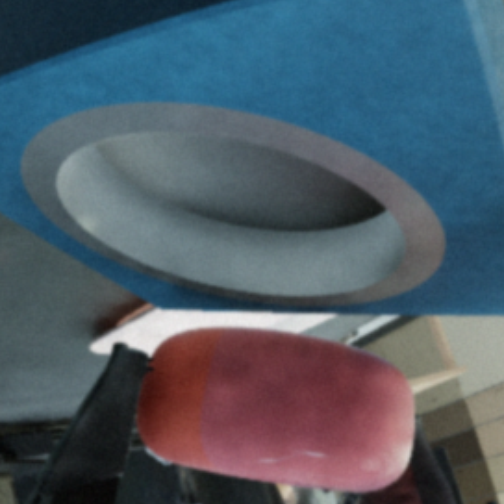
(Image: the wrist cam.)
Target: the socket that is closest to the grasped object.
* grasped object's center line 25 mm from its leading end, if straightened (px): (264, 471)
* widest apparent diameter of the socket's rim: 354 px
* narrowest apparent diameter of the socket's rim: 147 px

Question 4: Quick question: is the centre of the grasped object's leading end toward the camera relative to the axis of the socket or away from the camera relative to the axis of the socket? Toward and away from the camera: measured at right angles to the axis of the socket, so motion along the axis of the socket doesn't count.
away
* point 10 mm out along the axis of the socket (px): (215, 284)
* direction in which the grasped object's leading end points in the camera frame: [0.16, -0.92, 0.37]
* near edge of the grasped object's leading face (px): (299, 327)
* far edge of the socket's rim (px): (226, 288)
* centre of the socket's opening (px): (226, 233)
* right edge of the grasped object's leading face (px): (398, 376)

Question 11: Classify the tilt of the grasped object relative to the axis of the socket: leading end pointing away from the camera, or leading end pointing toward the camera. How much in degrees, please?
away, 1 degree

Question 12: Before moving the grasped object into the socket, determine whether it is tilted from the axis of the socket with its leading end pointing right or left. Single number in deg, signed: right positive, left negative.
-1

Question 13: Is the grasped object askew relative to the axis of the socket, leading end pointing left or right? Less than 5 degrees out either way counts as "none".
none
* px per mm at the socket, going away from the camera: 2.2

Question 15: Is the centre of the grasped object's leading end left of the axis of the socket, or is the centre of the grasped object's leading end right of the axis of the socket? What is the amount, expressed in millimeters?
right, 16.0 mm

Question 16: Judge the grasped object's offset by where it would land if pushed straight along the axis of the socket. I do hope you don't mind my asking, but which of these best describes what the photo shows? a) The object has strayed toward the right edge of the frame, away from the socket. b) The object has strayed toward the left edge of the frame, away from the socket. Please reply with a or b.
a
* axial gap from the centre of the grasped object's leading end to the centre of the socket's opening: 14.2 mm
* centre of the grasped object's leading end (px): (285, 358)
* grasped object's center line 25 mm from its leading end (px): (267, 471)
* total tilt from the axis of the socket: 1 degree
